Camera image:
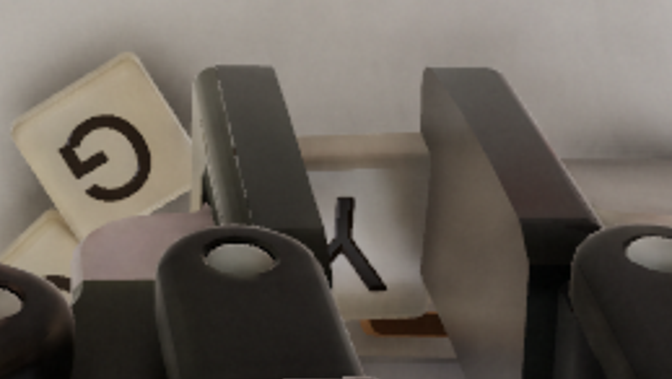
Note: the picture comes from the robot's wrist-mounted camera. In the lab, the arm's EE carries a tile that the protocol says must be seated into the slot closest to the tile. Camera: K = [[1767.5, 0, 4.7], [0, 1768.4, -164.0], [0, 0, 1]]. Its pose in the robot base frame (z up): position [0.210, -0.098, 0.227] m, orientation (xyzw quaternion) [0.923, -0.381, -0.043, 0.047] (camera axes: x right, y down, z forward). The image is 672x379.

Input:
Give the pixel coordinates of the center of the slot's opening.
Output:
[474, 324]
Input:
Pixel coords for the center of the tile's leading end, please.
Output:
[329, 310]
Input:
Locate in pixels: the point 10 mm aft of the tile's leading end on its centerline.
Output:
[335, 226]
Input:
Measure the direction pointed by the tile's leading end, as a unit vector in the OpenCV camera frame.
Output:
[0.01, 0.92, 0.39]
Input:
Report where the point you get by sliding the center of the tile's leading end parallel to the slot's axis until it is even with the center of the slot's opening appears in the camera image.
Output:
[329, 326]
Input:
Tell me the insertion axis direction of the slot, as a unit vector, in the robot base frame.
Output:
[-0.70, -0.71, 0.00]
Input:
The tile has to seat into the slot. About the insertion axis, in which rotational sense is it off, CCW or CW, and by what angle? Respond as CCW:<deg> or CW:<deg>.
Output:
CCW:5
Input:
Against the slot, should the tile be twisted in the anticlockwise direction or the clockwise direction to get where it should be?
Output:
clockwise
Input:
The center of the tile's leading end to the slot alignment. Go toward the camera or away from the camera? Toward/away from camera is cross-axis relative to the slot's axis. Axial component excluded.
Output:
away
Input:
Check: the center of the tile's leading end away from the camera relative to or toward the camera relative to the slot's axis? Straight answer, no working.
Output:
toward
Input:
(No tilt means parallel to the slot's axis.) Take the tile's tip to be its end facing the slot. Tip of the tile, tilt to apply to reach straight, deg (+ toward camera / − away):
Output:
15°
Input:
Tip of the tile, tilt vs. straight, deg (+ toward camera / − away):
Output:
-15°
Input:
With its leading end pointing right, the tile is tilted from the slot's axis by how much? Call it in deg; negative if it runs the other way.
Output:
-3
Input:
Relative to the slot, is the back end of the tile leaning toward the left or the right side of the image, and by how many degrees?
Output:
Toward the right side, 3 degrees
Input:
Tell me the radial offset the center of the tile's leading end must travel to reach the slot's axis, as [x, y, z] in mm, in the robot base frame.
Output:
[10.3, -10.2, -0.9]
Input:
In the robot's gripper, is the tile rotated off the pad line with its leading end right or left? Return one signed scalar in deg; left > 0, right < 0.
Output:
0
